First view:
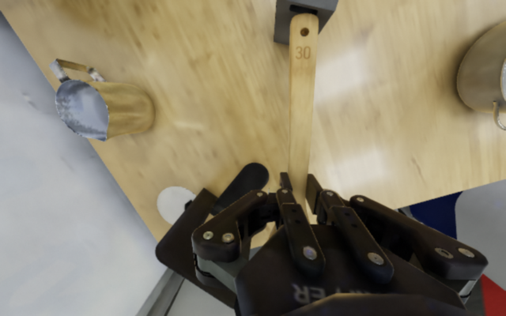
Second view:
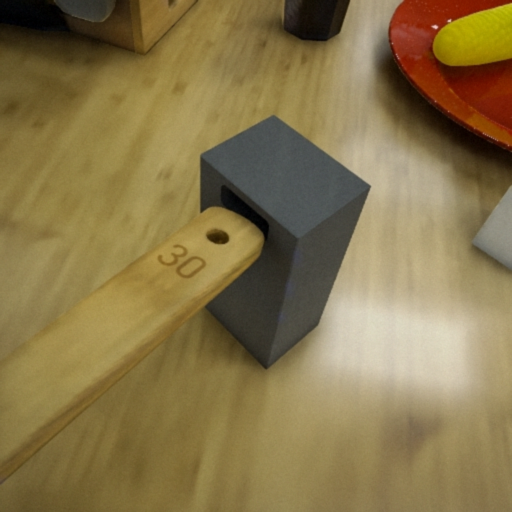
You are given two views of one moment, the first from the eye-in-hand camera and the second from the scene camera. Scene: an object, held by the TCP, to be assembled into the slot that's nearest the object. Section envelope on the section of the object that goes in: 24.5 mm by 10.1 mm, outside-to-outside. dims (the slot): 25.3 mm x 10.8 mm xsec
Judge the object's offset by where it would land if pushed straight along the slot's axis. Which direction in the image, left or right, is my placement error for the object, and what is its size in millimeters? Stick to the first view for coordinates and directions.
Right, 2 mm

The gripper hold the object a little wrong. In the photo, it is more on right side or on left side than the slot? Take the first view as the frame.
Right side

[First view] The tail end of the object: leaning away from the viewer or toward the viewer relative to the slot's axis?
toward

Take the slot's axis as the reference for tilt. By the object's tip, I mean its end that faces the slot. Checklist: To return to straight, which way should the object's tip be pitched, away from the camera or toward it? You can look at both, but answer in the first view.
The tip should be pitched 12.2° toward the camera.

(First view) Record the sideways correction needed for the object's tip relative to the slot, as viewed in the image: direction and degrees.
Right, 12.8°

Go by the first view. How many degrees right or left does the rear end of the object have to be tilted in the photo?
12.8° left.

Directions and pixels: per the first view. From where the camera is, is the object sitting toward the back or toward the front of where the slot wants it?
back

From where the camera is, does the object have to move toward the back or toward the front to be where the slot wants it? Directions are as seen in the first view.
front
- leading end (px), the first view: (304, 15)
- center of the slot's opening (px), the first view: (303, 10)
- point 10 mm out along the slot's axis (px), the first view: (299, 23)
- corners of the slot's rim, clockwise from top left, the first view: (290, 3), (318, 10), (315, 16), (288, 10)
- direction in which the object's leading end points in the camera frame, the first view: [0.03, -1.00, -0.08]
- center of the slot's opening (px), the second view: (243, 212)
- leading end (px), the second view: (242, 224)
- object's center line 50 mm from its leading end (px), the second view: (150, 300)
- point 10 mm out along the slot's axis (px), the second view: (223, 225)
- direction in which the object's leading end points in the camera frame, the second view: [0.53, -0.49, 0.70]
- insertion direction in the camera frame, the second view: [0.72, -0.51, 0.46]
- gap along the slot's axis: 2 mm
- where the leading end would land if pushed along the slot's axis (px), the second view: (247, 221)
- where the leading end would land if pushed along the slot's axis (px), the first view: (305, 12)

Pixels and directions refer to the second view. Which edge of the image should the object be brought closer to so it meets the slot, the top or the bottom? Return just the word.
top

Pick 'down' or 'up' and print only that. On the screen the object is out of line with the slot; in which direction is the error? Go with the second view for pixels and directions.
down
